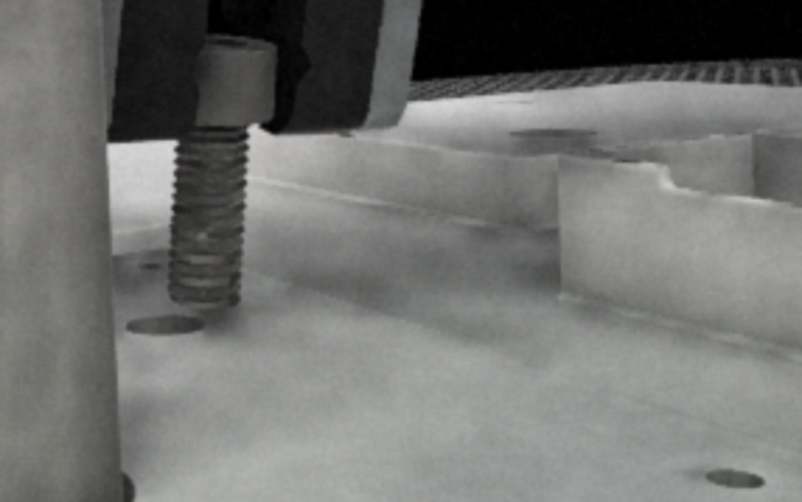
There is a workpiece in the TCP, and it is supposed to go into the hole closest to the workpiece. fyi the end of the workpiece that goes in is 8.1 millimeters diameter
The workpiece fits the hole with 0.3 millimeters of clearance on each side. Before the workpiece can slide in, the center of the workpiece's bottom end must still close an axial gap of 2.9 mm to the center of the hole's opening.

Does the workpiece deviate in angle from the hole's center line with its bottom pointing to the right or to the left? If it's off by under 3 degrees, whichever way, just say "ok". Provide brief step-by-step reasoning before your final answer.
Bottom at [203, 297]
20 mm back along its center line: [213, 118]
If it were straight, that would be at [196, 116]
The difference has a component of 16.3 px to the right
At about 9.23 px/mm, that's 16.3 / 9.23 = 1.8 mm
Its back end leans asin(1.8 / 20) = 5° that way, so its bottom points to the left
Answer: Left
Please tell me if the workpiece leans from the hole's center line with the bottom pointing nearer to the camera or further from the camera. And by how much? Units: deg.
Further, 5 degrees
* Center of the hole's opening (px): [165, 324]
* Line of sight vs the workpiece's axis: 72 degrees
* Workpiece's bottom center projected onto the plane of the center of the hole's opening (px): [204, 323]
